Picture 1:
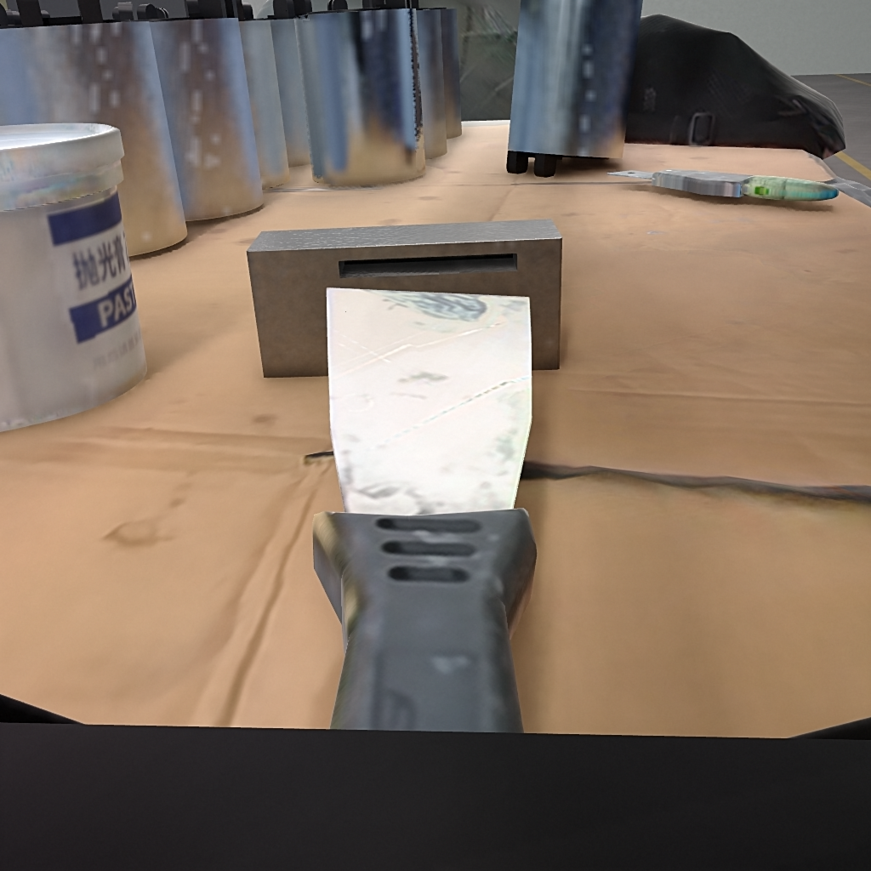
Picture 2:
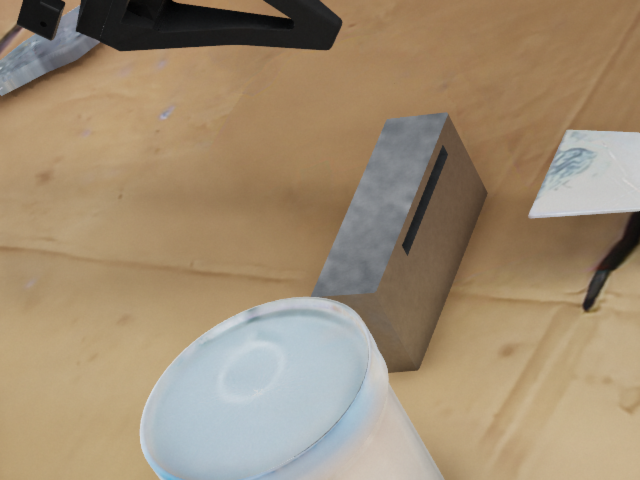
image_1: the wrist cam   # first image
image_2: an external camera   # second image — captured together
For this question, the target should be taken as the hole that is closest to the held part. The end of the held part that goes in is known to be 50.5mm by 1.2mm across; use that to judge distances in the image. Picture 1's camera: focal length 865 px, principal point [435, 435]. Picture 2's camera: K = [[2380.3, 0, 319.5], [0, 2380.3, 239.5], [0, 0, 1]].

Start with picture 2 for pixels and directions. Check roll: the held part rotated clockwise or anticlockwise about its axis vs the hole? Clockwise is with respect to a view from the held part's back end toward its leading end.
clockwise
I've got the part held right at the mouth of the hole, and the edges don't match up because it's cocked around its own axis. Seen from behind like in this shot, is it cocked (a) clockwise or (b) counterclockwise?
a
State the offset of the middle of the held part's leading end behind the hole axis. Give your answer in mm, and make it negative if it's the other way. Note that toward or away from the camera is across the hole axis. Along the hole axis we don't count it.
-4.2
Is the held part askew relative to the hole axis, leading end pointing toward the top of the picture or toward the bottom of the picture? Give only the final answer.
up
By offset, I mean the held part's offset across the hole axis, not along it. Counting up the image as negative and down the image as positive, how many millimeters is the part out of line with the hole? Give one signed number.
-5.4 mm
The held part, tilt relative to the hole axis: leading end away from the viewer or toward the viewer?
toward
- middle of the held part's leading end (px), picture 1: [428, 294]
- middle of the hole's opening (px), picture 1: [428, 265]
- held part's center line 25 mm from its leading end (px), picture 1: [427, 338]
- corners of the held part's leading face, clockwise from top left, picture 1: [326, 287], [529, 296], [528, 300], [326, 291]
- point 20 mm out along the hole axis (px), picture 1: [427, 284]
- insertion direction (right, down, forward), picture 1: [-0.01, -0.44, 0.90]
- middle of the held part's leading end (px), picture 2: [547, 173]
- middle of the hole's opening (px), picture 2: [425, 199]
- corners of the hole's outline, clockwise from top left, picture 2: [442, 144], [448, 154], [407, 256], [401, 245]
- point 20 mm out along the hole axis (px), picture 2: [473, 194]
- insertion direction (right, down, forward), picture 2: [-0.86, 0.07, 0.50]
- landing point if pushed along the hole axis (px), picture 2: [418, 185]
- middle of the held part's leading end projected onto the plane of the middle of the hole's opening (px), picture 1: [428, 243]
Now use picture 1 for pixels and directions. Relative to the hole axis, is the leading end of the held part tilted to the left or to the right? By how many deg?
0.2° right
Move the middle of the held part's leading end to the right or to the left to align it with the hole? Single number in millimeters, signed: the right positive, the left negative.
-0.2
